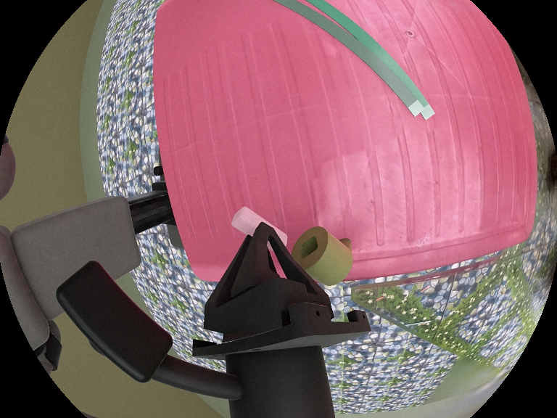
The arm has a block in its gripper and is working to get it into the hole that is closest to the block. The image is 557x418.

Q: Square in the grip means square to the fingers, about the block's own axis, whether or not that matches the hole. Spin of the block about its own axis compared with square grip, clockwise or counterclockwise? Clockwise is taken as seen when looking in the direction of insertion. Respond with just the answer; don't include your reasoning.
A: Clockwise
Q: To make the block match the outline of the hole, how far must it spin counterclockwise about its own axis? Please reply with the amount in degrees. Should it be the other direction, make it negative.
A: 12
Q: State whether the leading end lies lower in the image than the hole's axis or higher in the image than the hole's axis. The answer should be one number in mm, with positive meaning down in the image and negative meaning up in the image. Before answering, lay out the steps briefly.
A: Leading end at x=281, y=244, hole at x=308, y=247
Gap along the axis ≈ 26.9 mm
Pushed straight in, it lands at x=301, y=257
Its miss has a component of 11.9 px down in the image
Scale that way ≈ 1.02 px/mm
Offset = 11.9 / 1.02 = 11.7 mm
Answer: 11.7
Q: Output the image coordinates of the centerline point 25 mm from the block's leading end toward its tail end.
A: x=260, y=230
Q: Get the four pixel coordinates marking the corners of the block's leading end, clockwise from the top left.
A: x=276, y=242, x=288, y=235, x=287, y=246, x=275, y=253
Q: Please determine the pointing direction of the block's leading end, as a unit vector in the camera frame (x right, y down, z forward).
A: [0.73, 0.55, 0.41]
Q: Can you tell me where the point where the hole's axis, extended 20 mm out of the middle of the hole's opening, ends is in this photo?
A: x=294, y=237
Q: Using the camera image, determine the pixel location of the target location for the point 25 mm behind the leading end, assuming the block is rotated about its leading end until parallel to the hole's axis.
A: x=260, y=230
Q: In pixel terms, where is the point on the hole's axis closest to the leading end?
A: x=289, y=233
